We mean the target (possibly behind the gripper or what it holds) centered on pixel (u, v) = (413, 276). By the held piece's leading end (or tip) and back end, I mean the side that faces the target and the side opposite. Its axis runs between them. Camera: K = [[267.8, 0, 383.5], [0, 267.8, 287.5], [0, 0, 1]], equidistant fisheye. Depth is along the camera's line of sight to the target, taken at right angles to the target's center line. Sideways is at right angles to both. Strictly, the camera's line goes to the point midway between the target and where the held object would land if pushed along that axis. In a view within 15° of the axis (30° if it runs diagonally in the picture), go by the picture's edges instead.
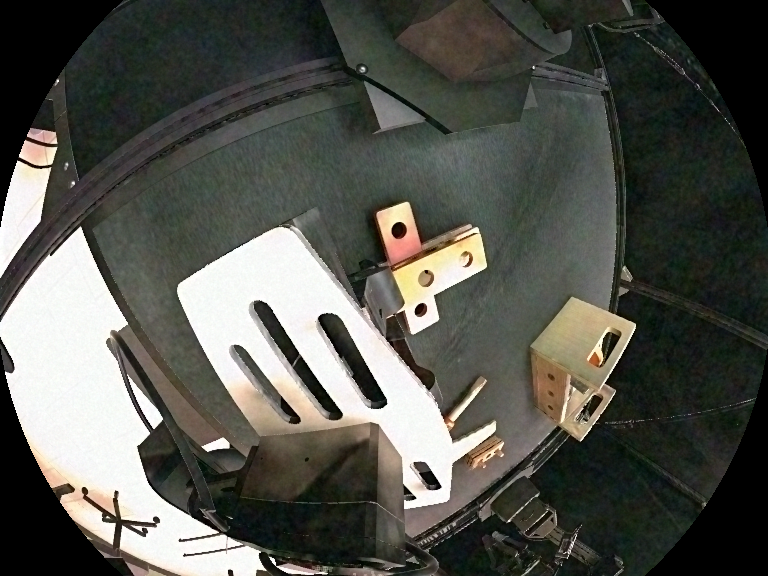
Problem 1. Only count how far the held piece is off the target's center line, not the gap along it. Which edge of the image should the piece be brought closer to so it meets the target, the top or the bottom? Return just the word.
bottom
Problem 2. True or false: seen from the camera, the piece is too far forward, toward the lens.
True
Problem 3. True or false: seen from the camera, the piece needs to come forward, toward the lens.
False
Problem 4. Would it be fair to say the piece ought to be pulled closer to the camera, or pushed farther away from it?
pushed
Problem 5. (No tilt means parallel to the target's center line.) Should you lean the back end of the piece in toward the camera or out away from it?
away
